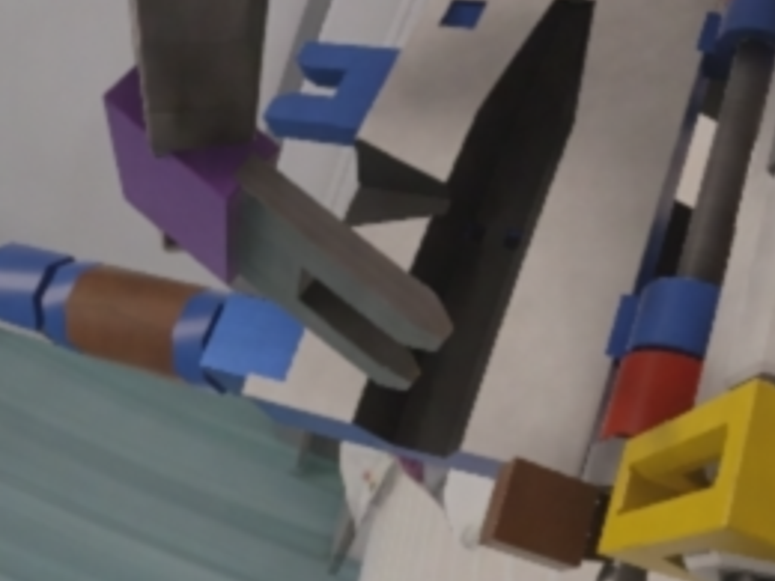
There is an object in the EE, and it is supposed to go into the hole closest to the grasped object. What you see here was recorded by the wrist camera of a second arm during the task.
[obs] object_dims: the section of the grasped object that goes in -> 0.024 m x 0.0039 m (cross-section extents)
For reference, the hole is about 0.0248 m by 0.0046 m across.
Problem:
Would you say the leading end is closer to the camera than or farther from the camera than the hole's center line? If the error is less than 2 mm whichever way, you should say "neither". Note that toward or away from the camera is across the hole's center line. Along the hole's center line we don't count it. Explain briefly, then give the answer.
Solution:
Leading end at (427, 362), hole at (667, 473)
Gap along the axis ≈ 27.5 mm
Pushed straight in, it lands at (654, 450)
Its miss has a component of 20.1 px farther from the camera
Scale that way ≈ 3.17 px/mm
Offset = 20.1 / 3.17 = 6.3 mm
So: Farther

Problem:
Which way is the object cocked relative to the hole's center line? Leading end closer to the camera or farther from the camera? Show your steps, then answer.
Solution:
If it were straight, the object would be seen about 86° from end-on
It's seen about 90° from end-on
Its rear end leans 90 - 86 = 4° farther from the camera, so its leading end points closer to the camera
So: Closer

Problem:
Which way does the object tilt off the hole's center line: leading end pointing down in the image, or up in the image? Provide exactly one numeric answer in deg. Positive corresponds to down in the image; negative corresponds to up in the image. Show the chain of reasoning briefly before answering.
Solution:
Leading end at (427, 362)
30 mm back along its center line: (215, 193)
If it were straight, that would be at (172, 256)
The difference has a component of 75.5 px up in the image
At about 9.43 px/mm, that's 75.5 / 9.43 = 8.0 mm
Its rear end leans asin(8.0 / 30) = 15° that way, so its leading end points down in the image
So: 15
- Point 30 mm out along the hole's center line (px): (402, 372)
